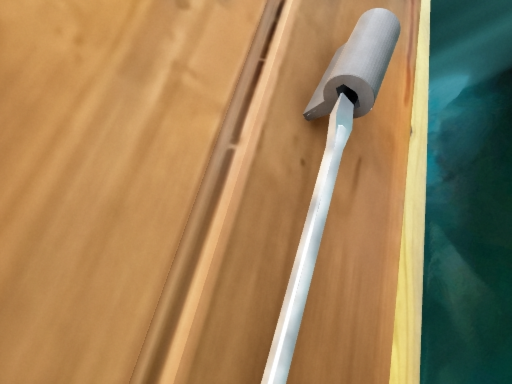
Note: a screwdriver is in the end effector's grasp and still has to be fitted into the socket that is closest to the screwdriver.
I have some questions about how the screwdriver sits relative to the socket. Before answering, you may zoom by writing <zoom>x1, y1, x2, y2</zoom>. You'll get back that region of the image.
<zoom>290, 70, 390, 170</zoom>
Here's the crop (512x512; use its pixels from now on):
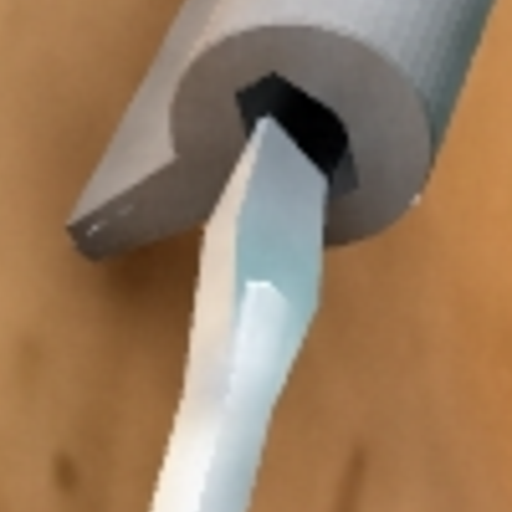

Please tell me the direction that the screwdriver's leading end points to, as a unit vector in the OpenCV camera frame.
[0.29, -0.80, 0.53]

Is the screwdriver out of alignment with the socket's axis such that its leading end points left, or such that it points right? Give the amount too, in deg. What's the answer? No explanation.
left, 7 degrees

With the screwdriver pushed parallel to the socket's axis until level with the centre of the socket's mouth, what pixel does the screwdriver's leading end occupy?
(299, 133)

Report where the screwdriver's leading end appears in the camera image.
(292, 149)

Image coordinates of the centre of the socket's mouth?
(297, 140)

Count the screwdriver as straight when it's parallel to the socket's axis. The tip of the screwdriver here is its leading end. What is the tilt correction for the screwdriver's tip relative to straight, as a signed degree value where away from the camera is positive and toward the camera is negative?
+7°

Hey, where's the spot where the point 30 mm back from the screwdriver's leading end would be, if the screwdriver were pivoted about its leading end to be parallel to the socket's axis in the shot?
(178, 410)
